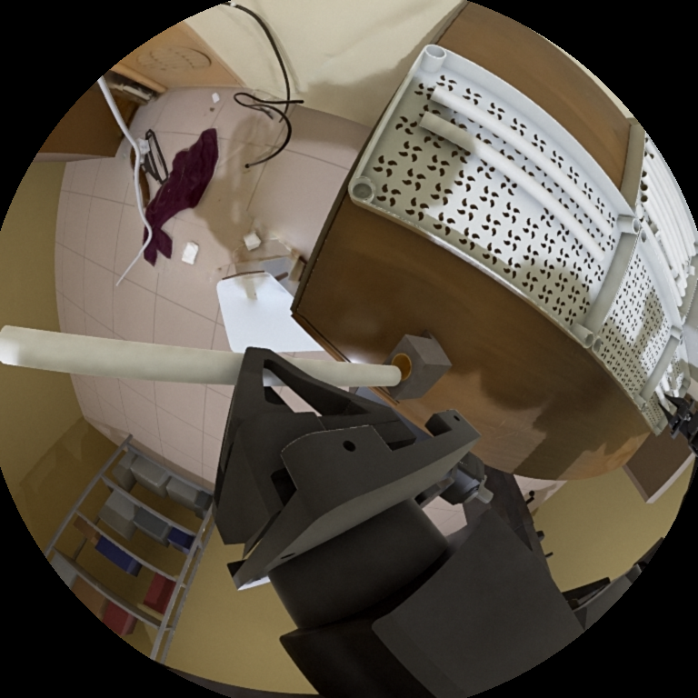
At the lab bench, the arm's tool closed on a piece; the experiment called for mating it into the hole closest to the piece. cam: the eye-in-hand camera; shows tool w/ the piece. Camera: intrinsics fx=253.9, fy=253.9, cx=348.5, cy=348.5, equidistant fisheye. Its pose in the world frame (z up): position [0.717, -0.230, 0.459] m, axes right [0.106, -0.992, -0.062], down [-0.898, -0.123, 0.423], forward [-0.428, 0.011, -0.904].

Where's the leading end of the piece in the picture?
(393, 375)
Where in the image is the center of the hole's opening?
(400, 367)
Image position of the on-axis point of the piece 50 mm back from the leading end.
(350, 374)
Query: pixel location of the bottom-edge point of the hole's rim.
(400, 379)
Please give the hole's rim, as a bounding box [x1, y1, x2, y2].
[391, 354, 410, 379]
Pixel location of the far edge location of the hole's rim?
(391, 367)
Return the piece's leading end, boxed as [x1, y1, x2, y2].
[385, 365, 401, 385]
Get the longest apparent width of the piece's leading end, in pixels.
20 px
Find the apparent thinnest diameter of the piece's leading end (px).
16 px
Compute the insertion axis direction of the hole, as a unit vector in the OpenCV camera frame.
[0.81, 0.08, 0.58]
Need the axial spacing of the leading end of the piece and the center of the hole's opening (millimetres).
4.9 mm
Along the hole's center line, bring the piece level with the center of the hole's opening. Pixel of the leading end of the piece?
(396, 375)
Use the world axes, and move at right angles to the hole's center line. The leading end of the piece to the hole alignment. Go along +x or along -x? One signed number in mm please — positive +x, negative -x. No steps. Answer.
8.5
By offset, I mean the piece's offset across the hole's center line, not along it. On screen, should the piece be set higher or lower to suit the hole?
higher
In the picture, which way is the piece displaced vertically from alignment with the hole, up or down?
Down
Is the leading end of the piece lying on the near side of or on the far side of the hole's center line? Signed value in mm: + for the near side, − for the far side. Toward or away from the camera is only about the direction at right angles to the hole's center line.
-4.3
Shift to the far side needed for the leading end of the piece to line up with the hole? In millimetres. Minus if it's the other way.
-4.3
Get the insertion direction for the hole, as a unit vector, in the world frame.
[-0.24, -0.81, -0.54]
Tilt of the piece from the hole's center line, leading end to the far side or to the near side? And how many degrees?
Far side, 7°
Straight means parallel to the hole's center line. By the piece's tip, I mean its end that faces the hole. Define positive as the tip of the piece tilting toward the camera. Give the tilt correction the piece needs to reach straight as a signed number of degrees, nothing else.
7
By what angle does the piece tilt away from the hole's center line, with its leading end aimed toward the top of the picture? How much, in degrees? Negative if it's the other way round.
0
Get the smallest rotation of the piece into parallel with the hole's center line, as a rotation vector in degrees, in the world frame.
[-6, -1, 4]
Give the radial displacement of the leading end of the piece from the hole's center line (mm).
8.7 mm
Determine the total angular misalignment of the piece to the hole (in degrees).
7°
